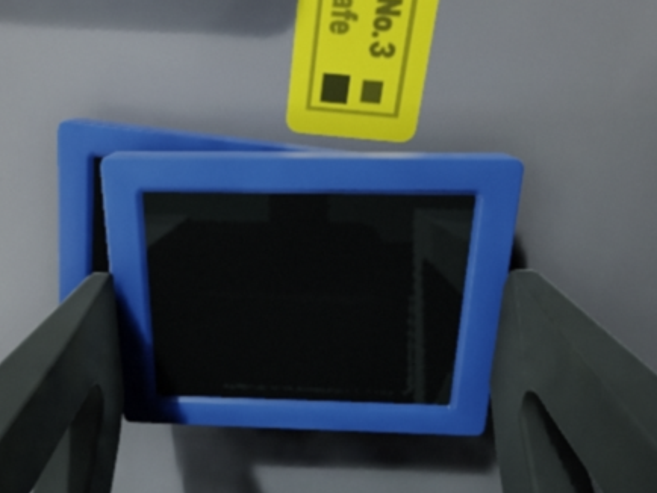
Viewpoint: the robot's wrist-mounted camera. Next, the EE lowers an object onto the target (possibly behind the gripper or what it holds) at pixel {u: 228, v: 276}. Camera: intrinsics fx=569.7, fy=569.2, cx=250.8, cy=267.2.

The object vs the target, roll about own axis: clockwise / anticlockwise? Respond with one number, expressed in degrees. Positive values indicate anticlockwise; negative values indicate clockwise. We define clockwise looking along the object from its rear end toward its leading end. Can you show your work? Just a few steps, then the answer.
Across its leading end, its midline runs from (123, 286) to (490, 294)
Matched to the target, that would run from (122, 266) to (486, 314)
So it's rolled about 7° anticlockwise
Answer: 7
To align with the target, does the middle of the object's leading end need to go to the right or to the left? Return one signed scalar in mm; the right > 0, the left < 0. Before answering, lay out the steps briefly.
Leading end at (302, 290), target at (228, 276)
Gap along the axis ≈ 2.5 mm
Pushed straight on, it lands at (302, 284)
Its miss has a component of 73.9 px to the right
Scale that way ≈ 6.54 px/mm
Offset = 73.9 / 6.54 = 11.3 mm
Answer: -11.3
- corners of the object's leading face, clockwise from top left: (111, 150), (510, 152), (473, 414), (132, 402)
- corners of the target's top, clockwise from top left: (54, 116), (437, 164), (382, 415), (55, 368)
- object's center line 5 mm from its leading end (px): (302, 303)
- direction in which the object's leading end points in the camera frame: [0.07, -0.33, 0.94]
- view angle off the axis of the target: 21°
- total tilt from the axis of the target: 1°
